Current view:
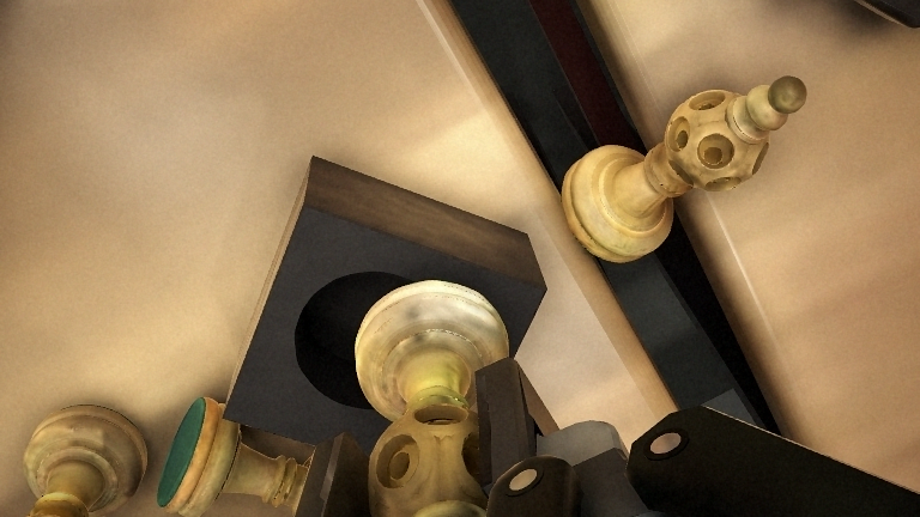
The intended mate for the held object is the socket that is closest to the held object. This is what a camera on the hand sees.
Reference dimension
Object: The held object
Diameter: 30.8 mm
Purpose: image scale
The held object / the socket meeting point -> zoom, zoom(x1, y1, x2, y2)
zoom(140, 67, 590, 517)
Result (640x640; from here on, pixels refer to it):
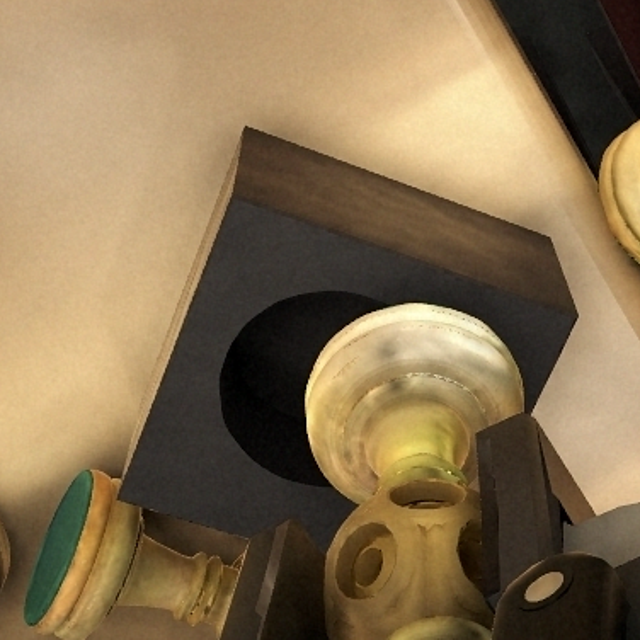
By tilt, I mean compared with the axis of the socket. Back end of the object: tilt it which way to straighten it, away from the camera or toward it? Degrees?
Toward the camera, 2°
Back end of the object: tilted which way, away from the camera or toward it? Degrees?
Away from the camera, 2°
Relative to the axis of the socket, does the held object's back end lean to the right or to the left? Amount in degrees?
left, 1°
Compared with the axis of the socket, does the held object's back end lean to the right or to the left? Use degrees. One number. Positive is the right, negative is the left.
-1
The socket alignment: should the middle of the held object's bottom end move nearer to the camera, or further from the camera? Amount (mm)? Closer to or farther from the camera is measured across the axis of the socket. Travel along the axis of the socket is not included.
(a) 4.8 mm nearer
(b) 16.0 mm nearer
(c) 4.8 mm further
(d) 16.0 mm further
c
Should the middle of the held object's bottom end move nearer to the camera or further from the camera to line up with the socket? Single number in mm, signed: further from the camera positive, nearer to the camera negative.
+4.8
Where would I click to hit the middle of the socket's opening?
[330, 391]
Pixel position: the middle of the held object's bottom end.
[415, 397]
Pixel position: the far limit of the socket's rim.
[336, 487]
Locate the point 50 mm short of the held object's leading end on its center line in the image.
[429, 621]
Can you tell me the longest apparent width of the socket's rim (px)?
221 px
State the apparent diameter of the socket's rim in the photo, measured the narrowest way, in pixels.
195 px
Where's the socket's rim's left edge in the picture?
[218, 397]
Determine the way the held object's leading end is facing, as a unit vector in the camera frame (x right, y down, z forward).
[-0.06, -0.42, 0.91]
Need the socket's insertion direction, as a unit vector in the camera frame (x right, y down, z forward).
[-0.08, -0.40, 0.92]
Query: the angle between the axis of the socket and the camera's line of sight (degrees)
28°
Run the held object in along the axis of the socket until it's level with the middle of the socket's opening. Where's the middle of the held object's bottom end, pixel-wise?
[411, 358]
